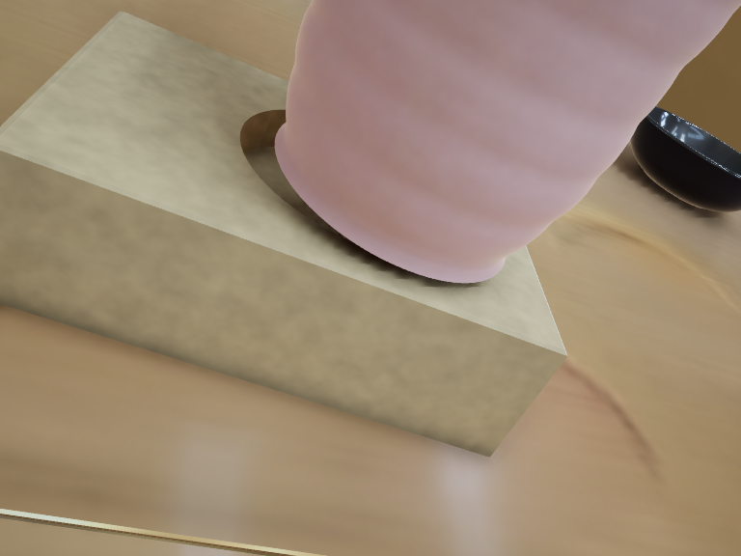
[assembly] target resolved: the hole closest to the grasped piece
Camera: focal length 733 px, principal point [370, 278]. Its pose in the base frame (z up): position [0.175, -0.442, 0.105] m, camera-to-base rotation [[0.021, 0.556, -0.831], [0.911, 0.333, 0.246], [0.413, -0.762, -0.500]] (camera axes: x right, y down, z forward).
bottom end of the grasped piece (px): [391, 198]
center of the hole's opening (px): [366, 179]
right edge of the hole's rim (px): [482, 239]
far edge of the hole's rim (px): [388, 140]
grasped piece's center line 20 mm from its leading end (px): [435, 126]
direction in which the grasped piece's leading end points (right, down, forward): [-0.46, 0.72, 0.52]
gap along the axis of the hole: 2.7 mm
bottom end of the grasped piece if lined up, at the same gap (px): [370, 170]
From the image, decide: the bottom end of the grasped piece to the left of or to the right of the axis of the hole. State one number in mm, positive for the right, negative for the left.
7.3
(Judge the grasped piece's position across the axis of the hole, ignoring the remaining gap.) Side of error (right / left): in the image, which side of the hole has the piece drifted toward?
Right
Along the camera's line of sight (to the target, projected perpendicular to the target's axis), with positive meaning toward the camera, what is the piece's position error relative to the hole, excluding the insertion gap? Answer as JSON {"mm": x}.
{"mm": 9.1}
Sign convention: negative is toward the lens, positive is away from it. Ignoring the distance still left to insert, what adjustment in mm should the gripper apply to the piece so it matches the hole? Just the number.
9.1
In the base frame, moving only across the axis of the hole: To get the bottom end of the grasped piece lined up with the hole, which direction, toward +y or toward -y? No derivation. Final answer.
-y
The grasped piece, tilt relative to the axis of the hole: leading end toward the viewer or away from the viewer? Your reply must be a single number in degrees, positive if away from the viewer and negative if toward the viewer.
2
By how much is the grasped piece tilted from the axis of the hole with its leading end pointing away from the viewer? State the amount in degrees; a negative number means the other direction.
2
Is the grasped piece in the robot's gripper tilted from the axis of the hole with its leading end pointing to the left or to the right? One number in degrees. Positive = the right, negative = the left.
-3
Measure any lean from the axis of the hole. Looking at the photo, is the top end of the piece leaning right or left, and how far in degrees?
Right, 3°
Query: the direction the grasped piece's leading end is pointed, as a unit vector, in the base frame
[-0.05, -0.05, -1.00]
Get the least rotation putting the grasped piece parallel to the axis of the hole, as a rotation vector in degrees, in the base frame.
[3, -3, 0]
